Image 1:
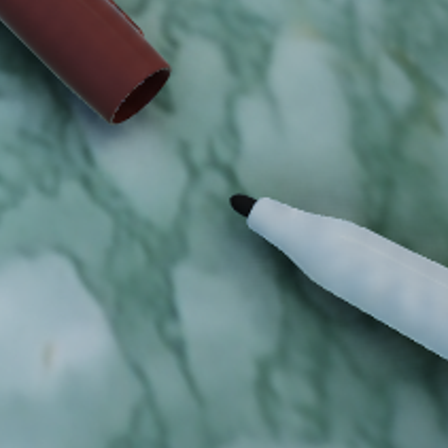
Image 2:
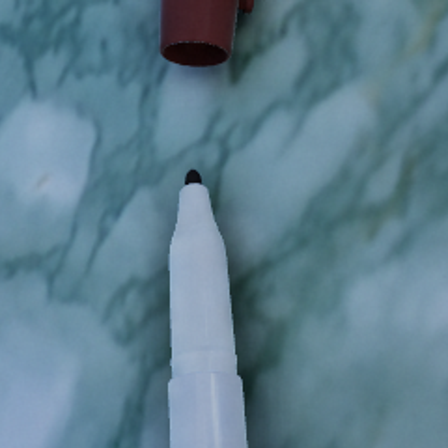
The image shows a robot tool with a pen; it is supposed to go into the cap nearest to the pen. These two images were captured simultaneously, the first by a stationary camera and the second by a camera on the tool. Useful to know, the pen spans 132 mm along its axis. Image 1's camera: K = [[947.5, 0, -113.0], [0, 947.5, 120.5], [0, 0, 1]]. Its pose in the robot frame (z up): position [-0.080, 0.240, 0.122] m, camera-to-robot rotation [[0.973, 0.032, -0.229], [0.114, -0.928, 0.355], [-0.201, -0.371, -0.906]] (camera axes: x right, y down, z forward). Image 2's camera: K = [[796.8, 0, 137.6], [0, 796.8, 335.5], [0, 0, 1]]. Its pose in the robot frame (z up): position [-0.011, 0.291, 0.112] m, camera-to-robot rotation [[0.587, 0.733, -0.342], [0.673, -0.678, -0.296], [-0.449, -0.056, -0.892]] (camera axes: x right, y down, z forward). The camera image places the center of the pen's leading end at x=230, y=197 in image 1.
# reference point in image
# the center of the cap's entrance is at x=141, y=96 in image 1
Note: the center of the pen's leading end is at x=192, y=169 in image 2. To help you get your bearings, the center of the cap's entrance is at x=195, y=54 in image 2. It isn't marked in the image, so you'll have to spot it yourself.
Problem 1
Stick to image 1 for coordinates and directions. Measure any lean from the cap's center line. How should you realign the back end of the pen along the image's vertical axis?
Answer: Tilt it down
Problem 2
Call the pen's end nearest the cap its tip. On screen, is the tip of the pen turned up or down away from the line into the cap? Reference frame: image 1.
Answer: down
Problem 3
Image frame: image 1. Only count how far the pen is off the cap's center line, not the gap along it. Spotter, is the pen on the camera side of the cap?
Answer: No
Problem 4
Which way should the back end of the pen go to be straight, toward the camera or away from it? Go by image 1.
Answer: Away from the camera, by 9°.
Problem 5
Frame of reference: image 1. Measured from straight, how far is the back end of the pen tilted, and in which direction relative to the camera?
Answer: 9°, toward the camera
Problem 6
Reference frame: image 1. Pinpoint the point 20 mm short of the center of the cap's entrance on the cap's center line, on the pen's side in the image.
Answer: x=259, y=212
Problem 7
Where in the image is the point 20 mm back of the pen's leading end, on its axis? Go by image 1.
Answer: x=393, y=284
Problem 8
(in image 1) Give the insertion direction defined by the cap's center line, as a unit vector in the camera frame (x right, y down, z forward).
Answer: [-0.59, -0.70, 0.40]
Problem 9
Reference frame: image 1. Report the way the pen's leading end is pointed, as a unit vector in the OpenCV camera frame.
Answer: [-0.69, -0.43, 0.57]
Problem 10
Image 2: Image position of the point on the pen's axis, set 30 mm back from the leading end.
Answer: x=203, y=362
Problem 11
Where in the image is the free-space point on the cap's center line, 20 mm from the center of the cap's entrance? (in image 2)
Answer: x=184, y=190
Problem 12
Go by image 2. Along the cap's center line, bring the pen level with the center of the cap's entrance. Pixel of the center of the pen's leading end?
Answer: x=200, y=61
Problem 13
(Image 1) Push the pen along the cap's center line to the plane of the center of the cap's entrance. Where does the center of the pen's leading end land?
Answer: x=138, y=106
